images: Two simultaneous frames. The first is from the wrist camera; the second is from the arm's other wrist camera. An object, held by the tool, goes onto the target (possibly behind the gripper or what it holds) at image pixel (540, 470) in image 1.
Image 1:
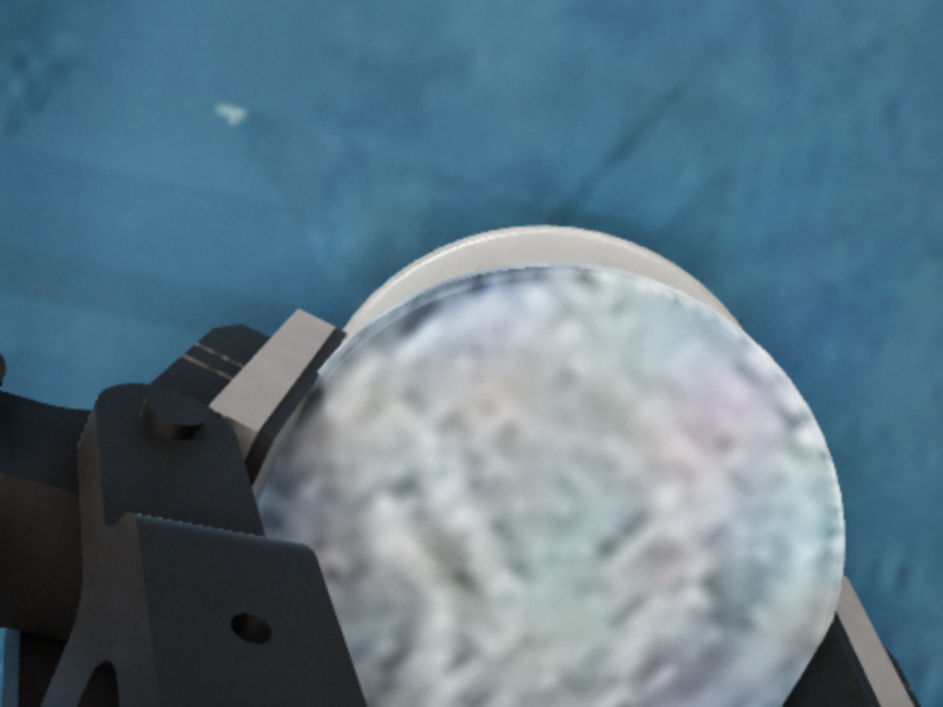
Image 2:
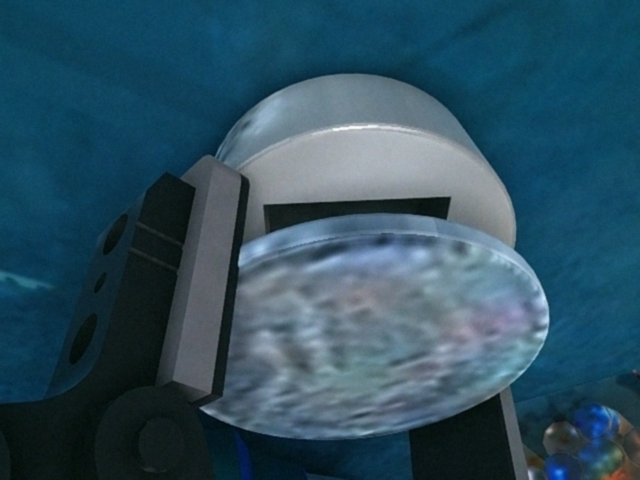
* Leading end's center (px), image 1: [546, 544]
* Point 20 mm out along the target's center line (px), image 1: [541, 511]
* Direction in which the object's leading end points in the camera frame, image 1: [0.02, -0.21, 0.98]
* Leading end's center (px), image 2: [354, 339]
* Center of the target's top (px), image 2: [354, 267]
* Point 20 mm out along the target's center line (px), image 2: [368, 355]
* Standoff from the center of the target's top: 12.2 mm
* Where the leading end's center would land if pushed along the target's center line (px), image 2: [347, 289]
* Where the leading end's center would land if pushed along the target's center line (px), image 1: [544, 515]

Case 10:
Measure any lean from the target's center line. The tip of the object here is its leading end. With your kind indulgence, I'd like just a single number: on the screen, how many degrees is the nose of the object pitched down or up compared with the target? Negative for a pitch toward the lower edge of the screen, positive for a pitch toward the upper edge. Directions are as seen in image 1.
+5.5°

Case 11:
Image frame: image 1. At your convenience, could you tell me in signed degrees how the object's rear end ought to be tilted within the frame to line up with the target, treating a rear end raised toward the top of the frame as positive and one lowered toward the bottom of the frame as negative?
+5.5°

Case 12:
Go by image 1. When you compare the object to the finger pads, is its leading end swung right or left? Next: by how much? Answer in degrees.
0.1° left

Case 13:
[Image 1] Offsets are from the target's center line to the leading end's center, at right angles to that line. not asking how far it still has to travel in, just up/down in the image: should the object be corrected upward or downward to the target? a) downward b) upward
b

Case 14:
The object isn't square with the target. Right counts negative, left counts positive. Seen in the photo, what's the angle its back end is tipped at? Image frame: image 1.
-1.9°

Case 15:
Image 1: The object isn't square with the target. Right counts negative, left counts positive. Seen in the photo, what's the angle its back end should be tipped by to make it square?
1.9°

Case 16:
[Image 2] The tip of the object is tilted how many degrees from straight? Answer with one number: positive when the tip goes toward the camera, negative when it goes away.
+5.8°
